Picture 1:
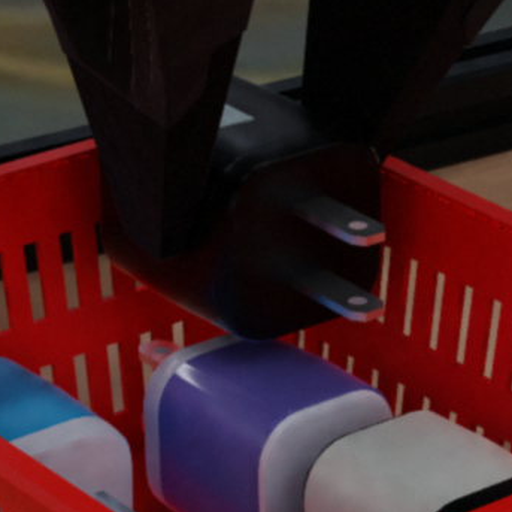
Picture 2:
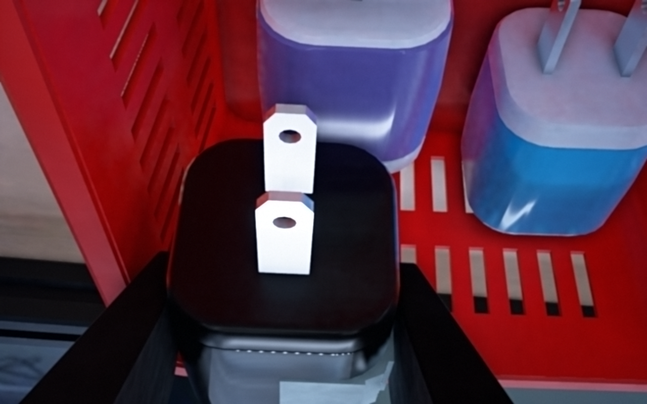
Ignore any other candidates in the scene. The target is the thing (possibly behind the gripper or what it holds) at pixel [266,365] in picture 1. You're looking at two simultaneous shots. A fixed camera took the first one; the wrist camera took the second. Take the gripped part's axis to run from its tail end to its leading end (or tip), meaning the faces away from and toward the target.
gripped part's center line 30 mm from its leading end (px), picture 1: (237, 124)
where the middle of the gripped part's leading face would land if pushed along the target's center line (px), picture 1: (239, 312)
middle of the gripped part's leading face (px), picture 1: (238, 295)
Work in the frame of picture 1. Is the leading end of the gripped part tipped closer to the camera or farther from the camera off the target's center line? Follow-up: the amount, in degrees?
0°
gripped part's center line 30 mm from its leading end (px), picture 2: (280, 374)
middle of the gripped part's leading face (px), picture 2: (291, 203)
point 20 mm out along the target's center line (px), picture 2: (350, 236)
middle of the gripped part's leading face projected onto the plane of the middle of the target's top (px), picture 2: (291, 188)
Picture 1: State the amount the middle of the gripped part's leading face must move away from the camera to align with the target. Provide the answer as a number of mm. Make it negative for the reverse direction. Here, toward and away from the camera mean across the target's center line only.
-20
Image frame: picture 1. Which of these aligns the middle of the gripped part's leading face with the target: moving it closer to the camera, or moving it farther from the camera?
closer
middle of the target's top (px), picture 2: (350, 120)
